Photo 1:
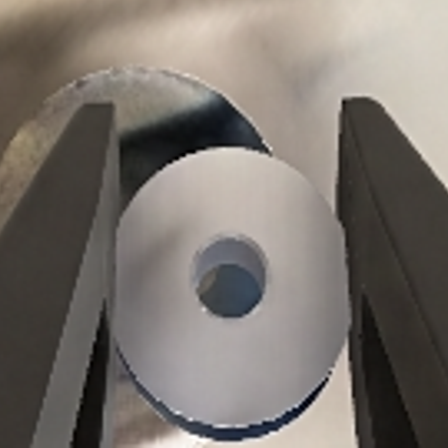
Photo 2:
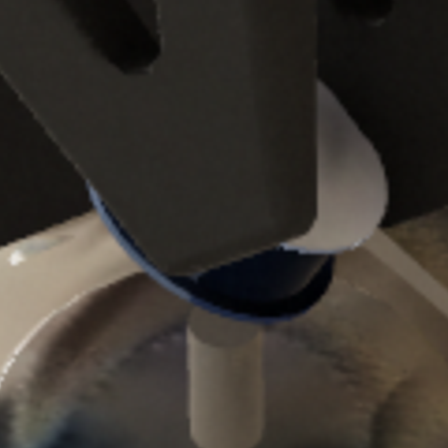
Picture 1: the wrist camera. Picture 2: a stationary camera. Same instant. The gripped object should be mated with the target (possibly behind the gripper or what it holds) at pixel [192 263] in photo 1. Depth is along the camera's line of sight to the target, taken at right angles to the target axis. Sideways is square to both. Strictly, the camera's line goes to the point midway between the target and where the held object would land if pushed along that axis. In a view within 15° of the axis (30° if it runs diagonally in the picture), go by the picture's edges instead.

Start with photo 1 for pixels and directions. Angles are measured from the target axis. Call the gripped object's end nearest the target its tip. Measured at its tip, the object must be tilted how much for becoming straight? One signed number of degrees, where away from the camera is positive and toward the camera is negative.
-28°

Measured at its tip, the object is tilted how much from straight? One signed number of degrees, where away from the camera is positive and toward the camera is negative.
+28°

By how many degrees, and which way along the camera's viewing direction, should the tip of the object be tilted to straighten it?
28° toward the camera

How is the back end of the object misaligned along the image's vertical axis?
Tilted up

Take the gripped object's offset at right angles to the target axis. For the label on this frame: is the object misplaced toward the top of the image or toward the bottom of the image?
Bottom

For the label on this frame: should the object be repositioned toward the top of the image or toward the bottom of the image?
Top
